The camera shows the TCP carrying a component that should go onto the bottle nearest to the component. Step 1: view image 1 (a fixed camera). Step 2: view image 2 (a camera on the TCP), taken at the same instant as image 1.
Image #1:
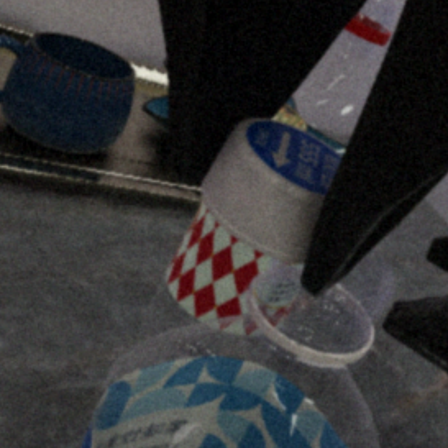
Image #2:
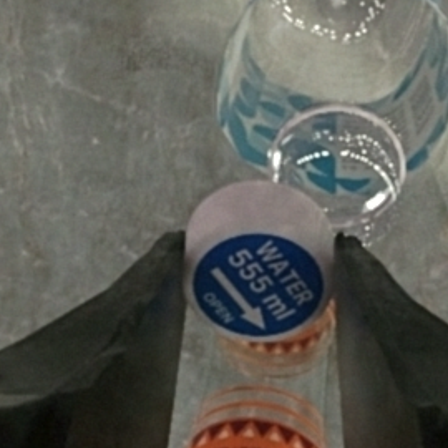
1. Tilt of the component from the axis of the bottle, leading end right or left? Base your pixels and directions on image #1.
Left
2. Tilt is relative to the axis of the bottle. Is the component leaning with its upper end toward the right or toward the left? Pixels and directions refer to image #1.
Its upper end is leaning toward the right.
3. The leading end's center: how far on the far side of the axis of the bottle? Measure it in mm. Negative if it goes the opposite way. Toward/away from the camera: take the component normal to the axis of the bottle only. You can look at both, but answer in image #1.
-2.5
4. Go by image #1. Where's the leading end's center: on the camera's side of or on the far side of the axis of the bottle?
Camera's side
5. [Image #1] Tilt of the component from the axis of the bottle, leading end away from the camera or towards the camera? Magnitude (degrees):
Away, 2°
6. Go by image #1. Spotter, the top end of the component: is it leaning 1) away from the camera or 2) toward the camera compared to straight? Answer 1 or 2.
2
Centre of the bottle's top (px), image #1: [343, 255]
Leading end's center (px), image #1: [271, 214]
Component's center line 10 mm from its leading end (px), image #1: [293, 176]
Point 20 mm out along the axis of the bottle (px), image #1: [385, 178]
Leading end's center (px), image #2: [259, 243]
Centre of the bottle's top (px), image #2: [335, 202]
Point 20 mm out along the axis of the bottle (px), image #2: [334, 260]
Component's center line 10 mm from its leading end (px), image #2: [258, 272]
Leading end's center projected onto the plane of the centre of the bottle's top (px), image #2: [260, 237]
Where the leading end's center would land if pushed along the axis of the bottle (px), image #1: [266, 223]
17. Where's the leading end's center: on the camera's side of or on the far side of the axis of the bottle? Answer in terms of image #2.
Far side
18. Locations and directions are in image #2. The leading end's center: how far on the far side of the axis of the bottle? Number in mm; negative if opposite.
+10.1
